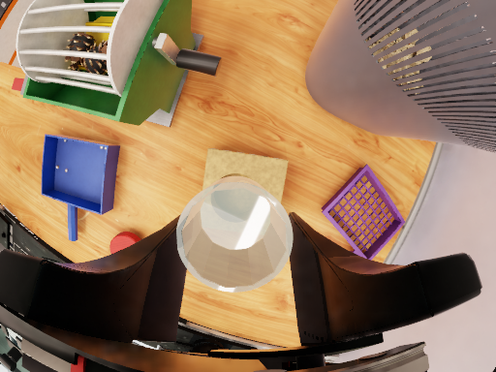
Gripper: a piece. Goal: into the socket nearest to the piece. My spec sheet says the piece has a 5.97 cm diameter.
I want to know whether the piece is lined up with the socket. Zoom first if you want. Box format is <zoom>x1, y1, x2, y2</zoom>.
<zoom>180, 120, 330, 270</zoom>
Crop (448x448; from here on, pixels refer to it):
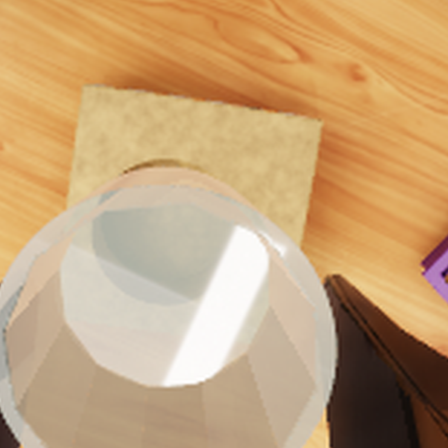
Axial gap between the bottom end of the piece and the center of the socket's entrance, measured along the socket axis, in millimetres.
Can't tell exactly from nearly end-on: roughly 90 to 119 mm. A side view would settle it.
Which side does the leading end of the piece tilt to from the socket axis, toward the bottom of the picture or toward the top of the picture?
Down
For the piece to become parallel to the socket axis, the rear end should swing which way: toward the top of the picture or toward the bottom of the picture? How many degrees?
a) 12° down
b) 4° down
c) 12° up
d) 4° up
b
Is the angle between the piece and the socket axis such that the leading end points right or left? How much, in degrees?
1° right
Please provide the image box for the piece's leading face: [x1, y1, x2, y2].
[53, 167, 277, 386]
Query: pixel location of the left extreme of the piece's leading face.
(52, 280)
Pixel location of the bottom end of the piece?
(165, 280)
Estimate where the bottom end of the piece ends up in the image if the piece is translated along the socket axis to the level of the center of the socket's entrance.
(164, 207)
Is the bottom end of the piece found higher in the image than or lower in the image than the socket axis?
Higher
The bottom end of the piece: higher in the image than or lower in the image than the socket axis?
Higher
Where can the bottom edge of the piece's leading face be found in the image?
(167, 387)
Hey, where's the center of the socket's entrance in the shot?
(166, 233)
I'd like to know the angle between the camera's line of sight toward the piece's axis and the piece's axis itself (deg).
12
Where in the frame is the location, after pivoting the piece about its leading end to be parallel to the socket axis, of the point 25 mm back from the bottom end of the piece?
(165, 311)
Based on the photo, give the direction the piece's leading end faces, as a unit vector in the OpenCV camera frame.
[-0.04, -0.09, 1.00]
